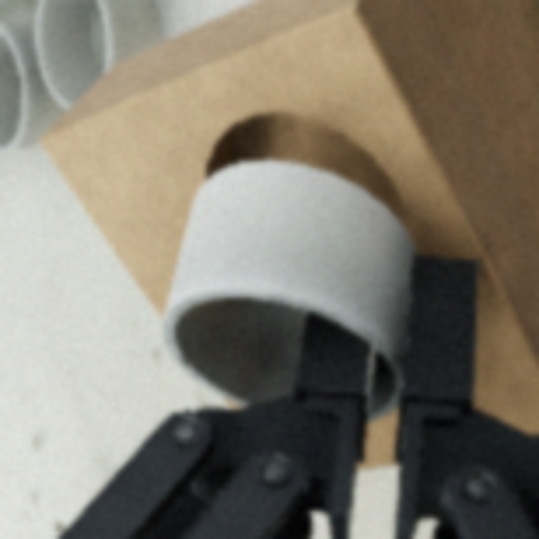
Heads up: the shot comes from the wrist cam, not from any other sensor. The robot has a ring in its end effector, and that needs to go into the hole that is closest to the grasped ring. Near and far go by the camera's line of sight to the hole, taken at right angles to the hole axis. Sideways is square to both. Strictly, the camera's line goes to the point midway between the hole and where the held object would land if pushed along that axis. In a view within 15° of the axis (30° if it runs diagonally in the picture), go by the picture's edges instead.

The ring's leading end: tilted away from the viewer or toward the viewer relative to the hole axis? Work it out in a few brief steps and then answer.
Leading end at (306, 244)
10 mm back along its center line: (295, 311)
If it were straight, that would be at (283, 293)
The difference has a component of 13.6 px away from the viewer
At about 5.82 px/mm, that's 13.6 / 5.82 = 2.3 mm
Its tail end leans asin(2.3 / 10) = 13° that way, so its leading end points toward the viewer
So: Toward

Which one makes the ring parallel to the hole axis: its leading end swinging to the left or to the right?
Right

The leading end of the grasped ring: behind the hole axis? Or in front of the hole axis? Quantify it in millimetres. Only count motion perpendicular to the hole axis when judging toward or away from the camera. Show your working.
Leading end at (306, 244), hole at (309, 226)
Gap along the axis ≈ 5.5 mm
Pushed straight in, it lands at (317, 220)
Its miss has a component of 9.7 px toward the viewer
Scale that way ≈ 5.74 px/mm
Offset = 9.7 / 5.74 = 1.7 mm
So: 1.7 mm in front
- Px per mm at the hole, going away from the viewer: 5.7
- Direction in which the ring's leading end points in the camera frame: [0.05, -0.76, 0.65]
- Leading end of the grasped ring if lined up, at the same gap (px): (297, 251)
